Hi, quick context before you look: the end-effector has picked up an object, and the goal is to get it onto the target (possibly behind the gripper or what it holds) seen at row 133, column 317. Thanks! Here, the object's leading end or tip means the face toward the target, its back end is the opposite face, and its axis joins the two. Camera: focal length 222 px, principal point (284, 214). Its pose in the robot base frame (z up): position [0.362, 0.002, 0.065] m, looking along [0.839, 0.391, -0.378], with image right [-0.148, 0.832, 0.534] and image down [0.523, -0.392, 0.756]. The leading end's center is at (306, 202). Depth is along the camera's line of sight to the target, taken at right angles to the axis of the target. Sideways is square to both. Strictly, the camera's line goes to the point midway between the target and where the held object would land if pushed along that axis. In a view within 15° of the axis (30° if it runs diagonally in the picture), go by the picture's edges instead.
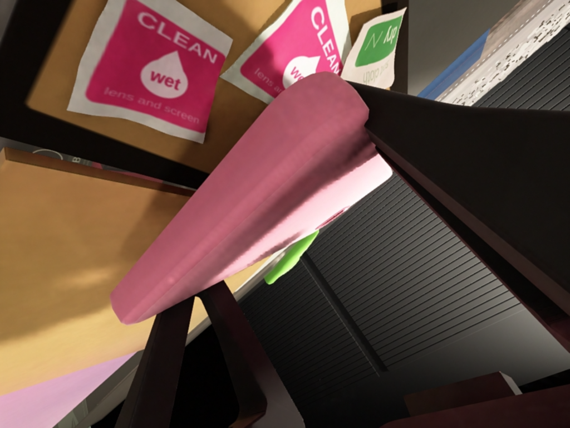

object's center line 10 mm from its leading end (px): (317, 217)
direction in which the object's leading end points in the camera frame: [-0.56, -0.81, 0.20]
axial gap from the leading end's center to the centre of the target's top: 19.8 mm
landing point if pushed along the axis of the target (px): (285, 175)
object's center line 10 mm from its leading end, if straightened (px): (317, 217)
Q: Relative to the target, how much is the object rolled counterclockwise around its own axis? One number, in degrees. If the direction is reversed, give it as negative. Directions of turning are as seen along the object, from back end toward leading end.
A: +7
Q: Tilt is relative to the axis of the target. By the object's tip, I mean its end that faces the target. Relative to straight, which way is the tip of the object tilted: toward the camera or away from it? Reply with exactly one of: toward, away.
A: toward
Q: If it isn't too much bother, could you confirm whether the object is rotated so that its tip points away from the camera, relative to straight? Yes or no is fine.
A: No
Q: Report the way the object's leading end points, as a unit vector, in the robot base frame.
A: [-0.17, -0.07, -0.98]
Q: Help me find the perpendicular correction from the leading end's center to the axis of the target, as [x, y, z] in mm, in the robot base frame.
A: [-23.8, 14.3, 0.0]
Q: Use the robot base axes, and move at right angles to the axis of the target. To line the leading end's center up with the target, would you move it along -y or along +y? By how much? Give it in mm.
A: +y, 14.3 mm
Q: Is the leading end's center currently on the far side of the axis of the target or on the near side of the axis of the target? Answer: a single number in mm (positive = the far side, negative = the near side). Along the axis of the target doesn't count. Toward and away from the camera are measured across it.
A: +9.7
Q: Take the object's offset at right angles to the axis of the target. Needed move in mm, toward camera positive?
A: 9.7 mm
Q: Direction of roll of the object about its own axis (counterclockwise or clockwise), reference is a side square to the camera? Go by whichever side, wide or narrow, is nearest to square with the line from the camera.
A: counterclockwise
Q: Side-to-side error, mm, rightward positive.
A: -26.1 mm
